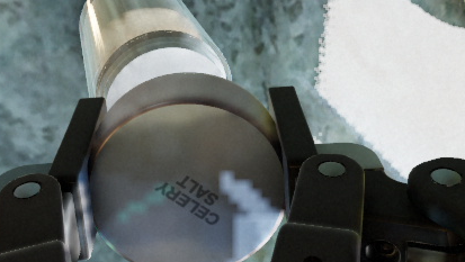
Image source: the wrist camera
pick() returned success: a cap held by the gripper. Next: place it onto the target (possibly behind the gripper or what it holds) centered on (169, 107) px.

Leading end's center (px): (187, 158)
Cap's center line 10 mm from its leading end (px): (186, 181)
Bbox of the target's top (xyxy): [98, 42, 234, 169]
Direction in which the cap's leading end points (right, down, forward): [-0.01, -0.28, 0.96]
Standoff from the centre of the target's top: 32 mm
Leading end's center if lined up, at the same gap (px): (193, 164)
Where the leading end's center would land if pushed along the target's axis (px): (164, 102)

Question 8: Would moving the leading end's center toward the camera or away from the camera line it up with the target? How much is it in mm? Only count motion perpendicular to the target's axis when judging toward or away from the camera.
Away, 2 mm

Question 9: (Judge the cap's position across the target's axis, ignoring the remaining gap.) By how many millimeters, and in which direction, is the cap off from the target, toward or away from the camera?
2 mm toward the camera
